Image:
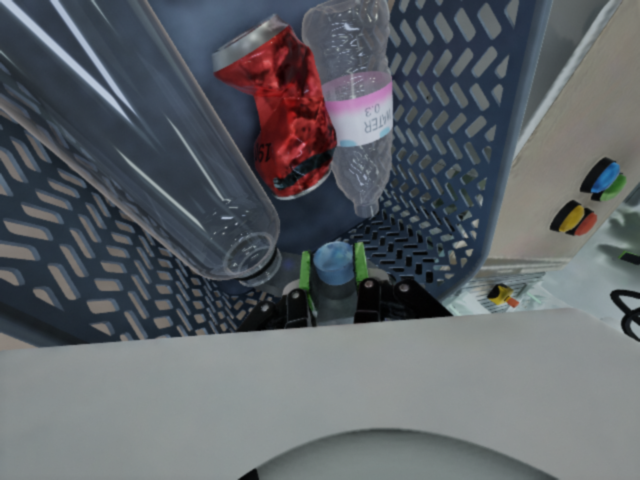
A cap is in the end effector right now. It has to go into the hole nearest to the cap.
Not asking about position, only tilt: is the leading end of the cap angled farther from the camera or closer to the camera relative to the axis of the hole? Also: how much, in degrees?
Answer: closer, 1°

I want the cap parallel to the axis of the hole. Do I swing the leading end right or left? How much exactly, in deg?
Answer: 0°

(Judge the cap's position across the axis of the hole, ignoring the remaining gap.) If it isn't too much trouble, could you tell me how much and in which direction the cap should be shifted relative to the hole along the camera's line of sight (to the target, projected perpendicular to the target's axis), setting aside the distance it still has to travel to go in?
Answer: 6.7 mm away from the camera

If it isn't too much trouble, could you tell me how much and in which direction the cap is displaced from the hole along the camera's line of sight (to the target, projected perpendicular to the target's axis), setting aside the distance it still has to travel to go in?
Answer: 6.7 mm toward the camera

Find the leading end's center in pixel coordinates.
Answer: (338, 270)

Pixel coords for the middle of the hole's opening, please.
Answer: (338, 281)

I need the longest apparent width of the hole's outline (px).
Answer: 42 px

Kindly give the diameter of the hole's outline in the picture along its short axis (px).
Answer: 33 px

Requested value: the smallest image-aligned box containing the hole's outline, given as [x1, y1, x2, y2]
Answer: [317, 265, 359, 299]

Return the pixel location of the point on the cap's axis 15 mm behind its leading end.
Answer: (334, 257)

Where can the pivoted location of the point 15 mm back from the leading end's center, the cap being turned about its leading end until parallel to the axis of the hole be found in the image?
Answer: (334, 257)

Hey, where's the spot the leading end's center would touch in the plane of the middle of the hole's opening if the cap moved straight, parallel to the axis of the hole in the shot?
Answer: (342, 287)

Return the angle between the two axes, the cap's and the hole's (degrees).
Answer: 1°
